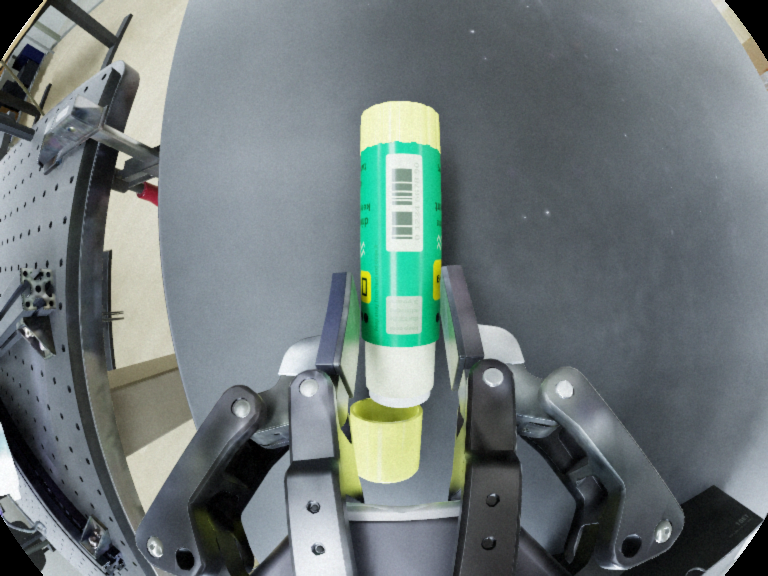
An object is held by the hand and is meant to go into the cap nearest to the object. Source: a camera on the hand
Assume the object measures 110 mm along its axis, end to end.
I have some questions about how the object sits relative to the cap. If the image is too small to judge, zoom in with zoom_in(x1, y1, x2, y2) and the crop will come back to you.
zoom_in(200, 140, 540, 480)
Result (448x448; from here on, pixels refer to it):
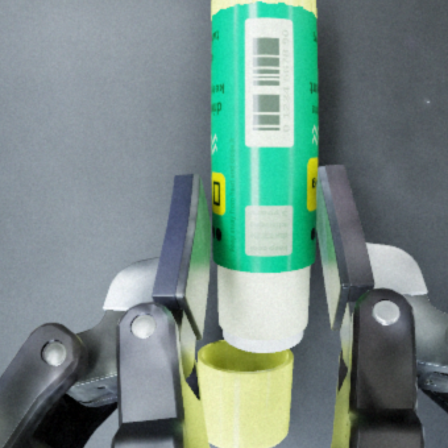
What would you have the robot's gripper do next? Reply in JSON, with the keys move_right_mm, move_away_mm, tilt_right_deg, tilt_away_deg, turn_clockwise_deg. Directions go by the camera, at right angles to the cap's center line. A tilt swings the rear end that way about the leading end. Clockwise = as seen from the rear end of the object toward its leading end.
{"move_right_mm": -5.4, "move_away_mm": 3.1, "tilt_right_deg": 1, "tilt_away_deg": 7, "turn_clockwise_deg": 0}
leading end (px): [262, 334]
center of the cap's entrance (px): [245, 354]
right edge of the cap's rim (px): [288, 354]
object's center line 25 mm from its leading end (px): [264, 257]
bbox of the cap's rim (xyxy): [202, 339, 287, 371]
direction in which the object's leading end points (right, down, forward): [0.00, 0.99, 0.12]
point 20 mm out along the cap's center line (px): [246, 294]
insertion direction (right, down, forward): [-0.01, 1.00, 0.00]
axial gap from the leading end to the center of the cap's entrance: 8.0 mm
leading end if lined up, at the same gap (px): [245, 331]
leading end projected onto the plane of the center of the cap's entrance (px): [262, 357]
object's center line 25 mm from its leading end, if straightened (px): [264, 255]
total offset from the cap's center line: 6.2 mm
